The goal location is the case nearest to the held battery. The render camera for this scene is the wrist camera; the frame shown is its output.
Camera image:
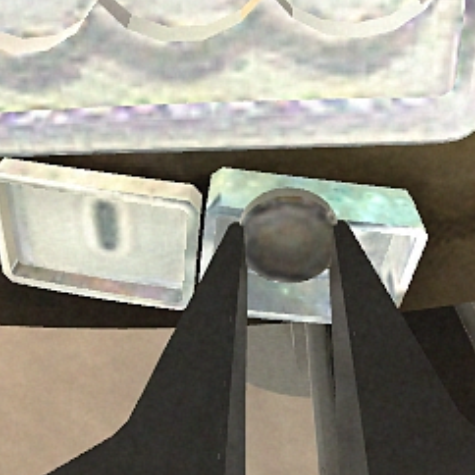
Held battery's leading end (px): (288, 228)
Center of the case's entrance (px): (308, 274)
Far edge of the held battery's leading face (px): (292, 269)
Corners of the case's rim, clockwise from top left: (216, 214), (418, 235), (384, 320), (206, 306)
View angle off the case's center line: 43°
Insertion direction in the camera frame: [-0.06, -0.47, 0.88]
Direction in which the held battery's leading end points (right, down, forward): [-0.03, -0.37, 0.93]
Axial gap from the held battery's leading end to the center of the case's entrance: 0.0012 m
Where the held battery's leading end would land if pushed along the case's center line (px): (287, 222)
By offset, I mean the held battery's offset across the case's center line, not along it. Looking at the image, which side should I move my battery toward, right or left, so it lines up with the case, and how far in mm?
Right, 2.0 mm
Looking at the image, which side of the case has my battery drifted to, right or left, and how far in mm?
Left, 2.0 mm
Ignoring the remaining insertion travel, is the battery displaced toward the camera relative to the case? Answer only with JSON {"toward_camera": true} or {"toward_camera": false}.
{"toward_camera": true}
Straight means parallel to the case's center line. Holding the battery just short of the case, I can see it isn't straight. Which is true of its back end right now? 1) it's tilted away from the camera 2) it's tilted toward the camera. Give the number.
2
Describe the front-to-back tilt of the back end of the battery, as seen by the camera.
Leaning toward the camera
